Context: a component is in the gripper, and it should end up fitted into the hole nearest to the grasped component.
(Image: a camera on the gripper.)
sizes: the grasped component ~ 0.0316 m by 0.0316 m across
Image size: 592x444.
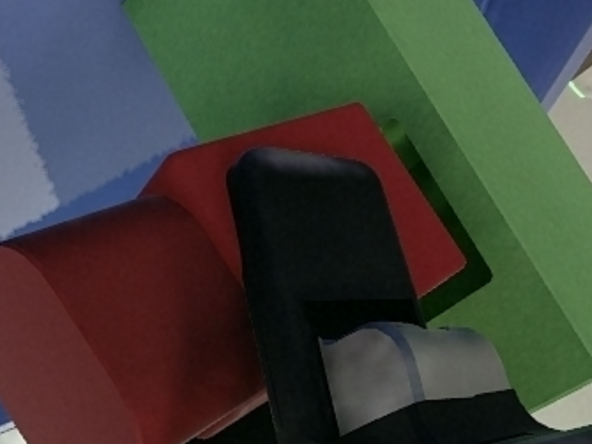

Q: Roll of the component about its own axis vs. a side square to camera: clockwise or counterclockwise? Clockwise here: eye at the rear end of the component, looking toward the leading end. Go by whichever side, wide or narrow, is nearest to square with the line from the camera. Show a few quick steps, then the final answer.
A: Across its leading end, its midline runs from (307, 151) to (408, 303)
Square to the camera, that would run from (316, 144) to (398, 308)
So it's rolled about 10° counterclockwise
Final answer: Counterclockwise
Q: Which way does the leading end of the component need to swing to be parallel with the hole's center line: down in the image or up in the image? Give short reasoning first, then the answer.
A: Leading end at (358, 227)
50 mm back along its center line: (99, 354)
If it were straight, that would be at (111, 275)
The difference has a component of 75.1 px down in the image
At about 8.65 px/mm, that's 75.1 / 8.65 = 8.7 mm
Its rear end leans asin(8.7 / 50) = 10° that way, so its leading end points up in the image
Final answer: Down
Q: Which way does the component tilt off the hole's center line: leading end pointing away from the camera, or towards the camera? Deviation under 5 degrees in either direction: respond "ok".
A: Towards
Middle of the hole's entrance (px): (377, 245)
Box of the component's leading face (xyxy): [263, 97, 470, 337]
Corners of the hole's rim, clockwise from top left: (276, 218), (394, 114), (495, 278), (361, 365)
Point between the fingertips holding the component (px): (247, 226)
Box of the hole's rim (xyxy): [276, 114, 495, 365]
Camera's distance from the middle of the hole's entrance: 12.9 cm
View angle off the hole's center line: 33 degrees
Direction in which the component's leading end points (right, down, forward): [0.55, -0.34, 0.76]
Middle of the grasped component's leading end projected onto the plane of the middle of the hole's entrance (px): (375, 224)
